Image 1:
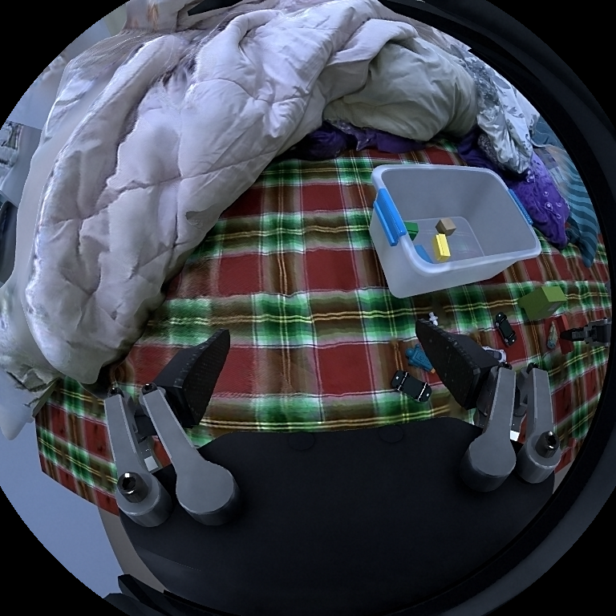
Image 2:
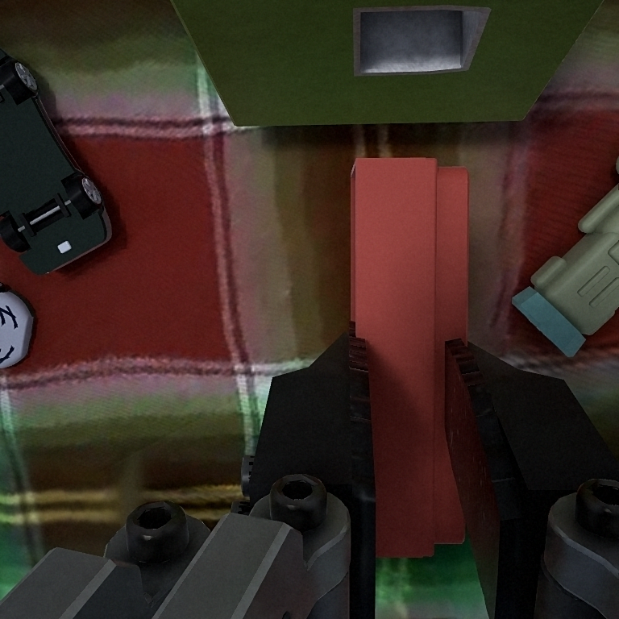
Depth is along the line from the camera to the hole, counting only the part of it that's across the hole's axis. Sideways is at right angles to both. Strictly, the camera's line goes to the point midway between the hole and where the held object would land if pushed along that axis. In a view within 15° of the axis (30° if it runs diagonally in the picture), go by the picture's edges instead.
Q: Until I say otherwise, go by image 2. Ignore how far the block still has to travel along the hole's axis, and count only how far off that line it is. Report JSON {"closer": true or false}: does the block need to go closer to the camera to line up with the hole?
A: {"closer": false}

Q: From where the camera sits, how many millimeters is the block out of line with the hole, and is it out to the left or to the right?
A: 2.0 mm, to the left

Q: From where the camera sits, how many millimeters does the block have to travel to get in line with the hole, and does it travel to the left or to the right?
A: 2.0 mm, to the right

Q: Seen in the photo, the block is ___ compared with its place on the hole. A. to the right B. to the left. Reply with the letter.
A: B

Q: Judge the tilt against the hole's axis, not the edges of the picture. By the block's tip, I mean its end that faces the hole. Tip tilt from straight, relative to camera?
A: 9.0° toward the camera.

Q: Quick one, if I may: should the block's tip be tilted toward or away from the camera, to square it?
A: Away
